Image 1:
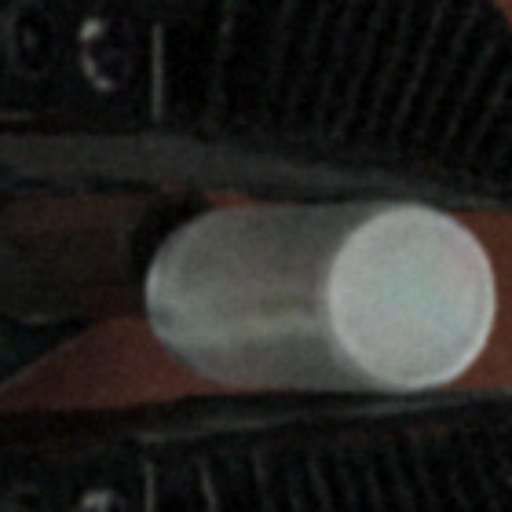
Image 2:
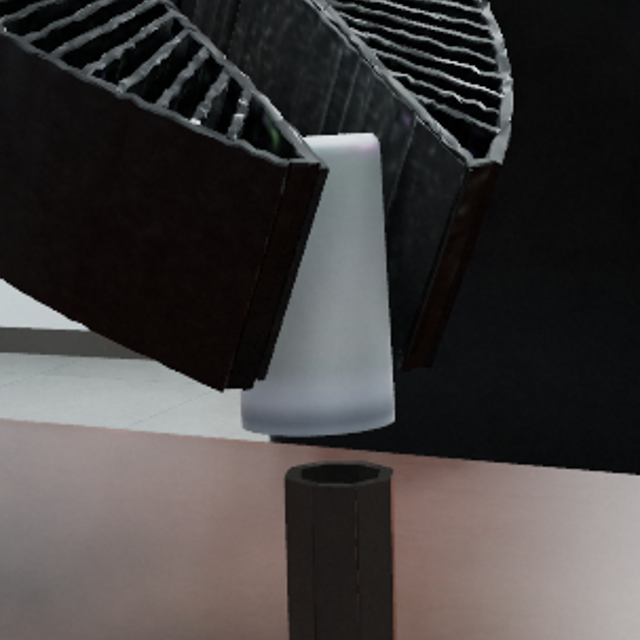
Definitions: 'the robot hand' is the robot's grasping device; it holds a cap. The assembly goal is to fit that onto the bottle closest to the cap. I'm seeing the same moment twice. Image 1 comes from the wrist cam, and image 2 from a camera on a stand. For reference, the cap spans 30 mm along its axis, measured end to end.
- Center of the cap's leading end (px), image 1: (238, 297)
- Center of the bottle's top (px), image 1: (177, 254)
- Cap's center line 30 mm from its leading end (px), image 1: (413, 297)
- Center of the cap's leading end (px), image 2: (318, 421)
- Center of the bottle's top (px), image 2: (338, 473)
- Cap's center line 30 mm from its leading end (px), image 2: (302, 137)
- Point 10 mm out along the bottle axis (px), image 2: (336, 383)
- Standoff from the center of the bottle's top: 7 mm
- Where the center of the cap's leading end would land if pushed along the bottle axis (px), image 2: (319, 482)
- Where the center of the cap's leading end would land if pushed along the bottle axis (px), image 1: (201, 297)

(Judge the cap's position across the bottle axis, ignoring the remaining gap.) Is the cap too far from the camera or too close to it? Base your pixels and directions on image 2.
Too close to the camera, by 4 mm.

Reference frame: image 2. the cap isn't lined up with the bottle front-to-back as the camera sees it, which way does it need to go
back, away from the camera

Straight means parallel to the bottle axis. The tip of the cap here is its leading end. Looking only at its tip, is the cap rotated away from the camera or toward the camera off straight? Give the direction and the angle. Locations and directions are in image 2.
Toward the camera, 2°

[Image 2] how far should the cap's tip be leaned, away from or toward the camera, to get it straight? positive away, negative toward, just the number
+2°

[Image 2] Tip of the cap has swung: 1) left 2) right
2
